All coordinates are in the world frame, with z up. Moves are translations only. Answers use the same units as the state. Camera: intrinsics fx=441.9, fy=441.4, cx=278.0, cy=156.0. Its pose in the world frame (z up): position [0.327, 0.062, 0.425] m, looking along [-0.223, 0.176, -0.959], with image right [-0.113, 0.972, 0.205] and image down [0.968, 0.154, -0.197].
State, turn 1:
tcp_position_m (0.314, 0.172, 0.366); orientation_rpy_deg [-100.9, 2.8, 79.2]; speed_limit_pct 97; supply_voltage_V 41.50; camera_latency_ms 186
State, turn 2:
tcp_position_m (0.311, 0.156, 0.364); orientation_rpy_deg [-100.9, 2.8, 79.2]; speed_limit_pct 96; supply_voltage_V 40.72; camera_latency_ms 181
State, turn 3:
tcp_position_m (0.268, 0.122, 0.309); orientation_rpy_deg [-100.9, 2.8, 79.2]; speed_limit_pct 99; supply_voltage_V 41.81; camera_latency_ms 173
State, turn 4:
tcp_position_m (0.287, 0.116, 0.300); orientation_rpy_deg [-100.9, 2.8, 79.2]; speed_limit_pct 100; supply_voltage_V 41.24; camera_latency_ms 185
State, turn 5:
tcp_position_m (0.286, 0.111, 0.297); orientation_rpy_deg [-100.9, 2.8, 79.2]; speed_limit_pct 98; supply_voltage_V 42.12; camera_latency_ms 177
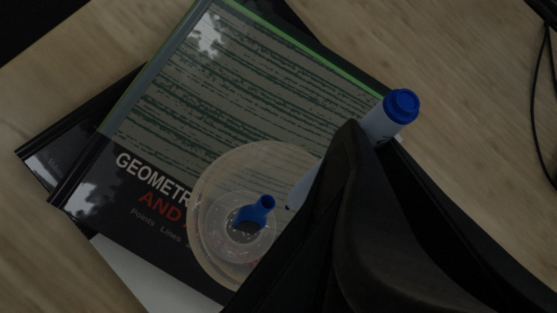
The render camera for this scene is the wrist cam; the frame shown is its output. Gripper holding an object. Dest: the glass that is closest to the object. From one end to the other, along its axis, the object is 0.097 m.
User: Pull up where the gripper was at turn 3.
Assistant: (0.268, 0.122, 0.309)
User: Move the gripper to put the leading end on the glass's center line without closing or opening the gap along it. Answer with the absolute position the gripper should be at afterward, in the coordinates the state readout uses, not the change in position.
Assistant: (0.287, 0.110, 0.297)
